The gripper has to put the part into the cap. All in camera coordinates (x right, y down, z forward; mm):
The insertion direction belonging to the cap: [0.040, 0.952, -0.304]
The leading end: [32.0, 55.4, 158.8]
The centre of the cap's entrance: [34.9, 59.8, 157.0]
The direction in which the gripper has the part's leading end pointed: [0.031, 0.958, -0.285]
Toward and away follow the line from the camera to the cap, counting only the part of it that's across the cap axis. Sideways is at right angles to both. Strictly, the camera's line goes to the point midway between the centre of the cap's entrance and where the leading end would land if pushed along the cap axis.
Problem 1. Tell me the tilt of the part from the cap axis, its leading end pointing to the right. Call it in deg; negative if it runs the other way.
-1
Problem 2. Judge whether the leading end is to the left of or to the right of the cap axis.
left
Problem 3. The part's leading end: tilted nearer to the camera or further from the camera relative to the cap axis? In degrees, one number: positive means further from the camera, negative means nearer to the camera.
1
